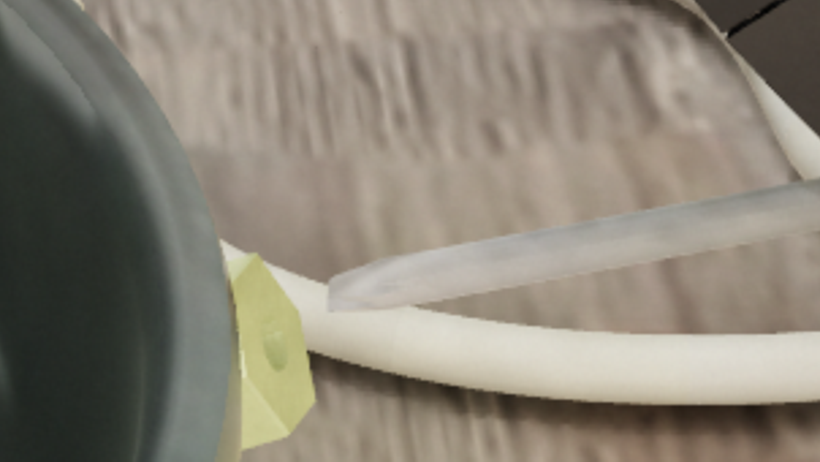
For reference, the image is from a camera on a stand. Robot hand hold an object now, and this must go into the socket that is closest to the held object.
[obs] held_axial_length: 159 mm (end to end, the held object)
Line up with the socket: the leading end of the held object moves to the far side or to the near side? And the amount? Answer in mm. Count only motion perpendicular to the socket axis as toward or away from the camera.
Far side, 0.4 mm
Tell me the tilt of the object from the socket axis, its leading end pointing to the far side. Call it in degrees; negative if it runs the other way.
-5
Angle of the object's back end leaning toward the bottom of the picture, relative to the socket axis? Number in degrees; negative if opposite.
+6
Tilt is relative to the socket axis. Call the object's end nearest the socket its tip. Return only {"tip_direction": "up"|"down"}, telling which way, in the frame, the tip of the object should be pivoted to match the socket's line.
{"tip_direction": "down"}
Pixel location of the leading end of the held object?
(328, 294)
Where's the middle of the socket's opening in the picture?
(273, 343)
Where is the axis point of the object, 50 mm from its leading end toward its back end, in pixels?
(752, 216)
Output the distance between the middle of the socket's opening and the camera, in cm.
54.7 cm
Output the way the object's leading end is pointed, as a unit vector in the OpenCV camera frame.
[-0.95, 0.20, 0.25]
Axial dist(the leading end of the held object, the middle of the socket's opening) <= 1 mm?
No
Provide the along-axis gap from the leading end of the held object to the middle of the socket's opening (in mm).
8.3 mm
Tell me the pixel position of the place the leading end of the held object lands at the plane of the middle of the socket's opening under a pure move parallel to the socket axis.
(263, 314)
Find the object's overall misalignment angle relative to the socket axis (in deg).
8°
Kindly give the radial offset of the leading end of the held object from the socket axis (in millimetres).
3.5 mm
